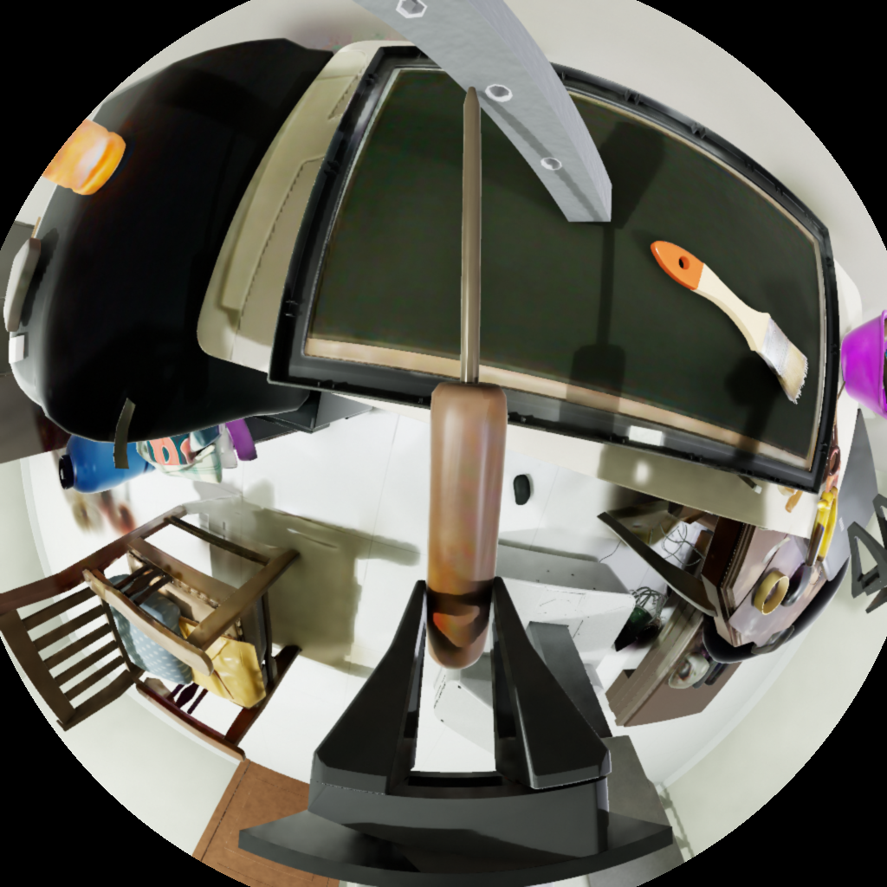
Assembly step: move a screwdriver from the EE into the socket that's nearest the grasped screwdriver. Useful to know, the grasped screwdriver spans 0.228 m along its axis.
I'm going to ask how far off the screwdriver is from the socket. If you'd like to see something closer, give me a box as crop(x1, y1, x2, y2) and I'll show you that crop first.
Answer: crop(430, 40, 570, 180)
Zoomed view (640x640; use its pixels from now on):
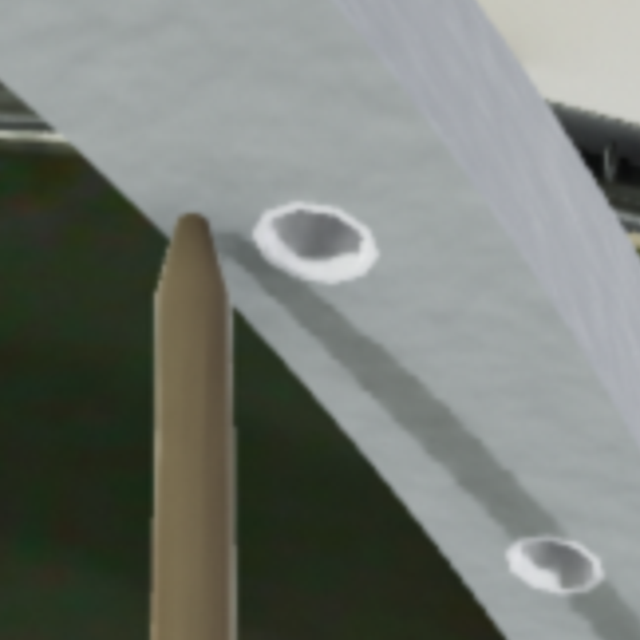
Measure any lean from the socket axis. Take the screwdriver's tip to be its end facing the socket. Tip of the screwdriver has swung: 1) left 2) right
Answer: 1
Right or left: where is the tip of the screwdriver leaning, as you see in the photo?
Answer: left
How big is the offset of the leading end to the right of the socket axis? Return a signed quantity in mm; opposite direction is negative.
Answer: -9.3
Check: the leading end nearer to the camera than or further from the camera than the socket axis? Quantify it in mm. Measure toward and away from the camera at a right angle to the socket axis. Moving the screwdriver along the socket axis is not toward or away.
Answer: 0.8 mm nearer
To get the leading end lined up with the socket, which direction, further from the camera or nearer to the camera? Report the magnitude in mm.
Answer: 0.8 mm further
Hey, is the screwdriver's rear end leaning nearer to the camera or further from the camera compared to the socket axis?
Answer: Further
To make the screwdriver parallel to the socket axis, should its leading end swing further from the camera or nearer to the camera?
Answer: Further
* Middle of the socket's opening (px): (315, 243)
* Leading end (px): (192, 222)
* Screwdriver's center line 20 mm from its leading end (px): (194, 398)
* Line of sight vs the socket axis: 39°
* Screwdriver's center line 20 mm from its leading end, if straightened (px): (149, 374)
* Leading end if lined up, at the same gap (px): (313, 254)
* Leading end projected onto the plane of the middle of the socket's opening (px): (195, 211)
